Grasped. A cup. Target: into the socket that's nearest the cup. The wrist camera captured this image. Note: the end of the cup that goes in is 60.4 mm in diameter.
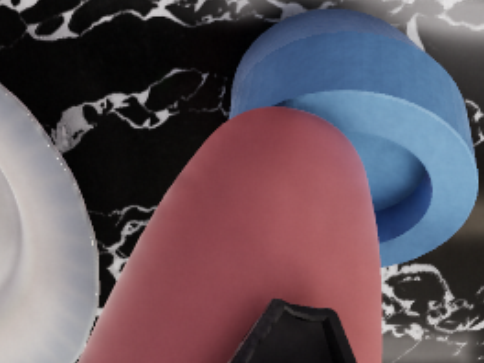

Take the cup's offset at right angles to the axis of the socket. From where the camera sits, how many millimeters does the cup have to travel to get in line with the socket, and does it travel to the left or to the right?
22.0 mm, to the right
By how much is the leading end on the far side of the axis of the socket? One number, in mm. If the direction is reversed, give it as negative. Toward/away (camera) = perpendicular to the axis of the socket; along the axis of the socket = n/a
-16.1
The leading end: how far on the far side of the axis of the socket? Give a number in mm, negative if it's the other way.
-16.1
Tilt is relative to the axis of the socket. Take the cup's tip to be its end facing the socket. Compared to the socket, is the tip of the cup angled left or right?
Right.
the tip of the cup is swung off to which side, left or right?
right
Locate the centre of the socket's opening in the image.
(347, 195)
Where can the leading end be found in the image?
(285, 162)
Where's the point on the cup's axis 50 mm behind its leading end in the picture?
(256, 283)
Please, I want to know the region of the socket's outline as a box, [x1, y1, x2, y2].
[261, 131, 432, 247]
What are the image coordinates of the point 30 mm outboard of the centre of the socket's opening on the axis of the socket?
(344, 263)
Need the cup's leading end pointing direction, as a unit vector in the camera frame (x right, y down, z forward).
[0.18, -0.70, 0.69]
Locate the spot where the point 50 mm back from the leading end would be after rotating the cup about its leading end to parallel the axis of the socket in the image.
(270, 286)
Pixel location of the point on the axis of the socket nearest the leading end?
(346, 199)
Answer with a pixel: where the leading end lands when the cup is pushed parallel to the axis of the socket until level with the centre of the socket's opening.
(286, 158)
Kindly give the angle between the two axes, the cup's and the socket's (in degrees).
5°
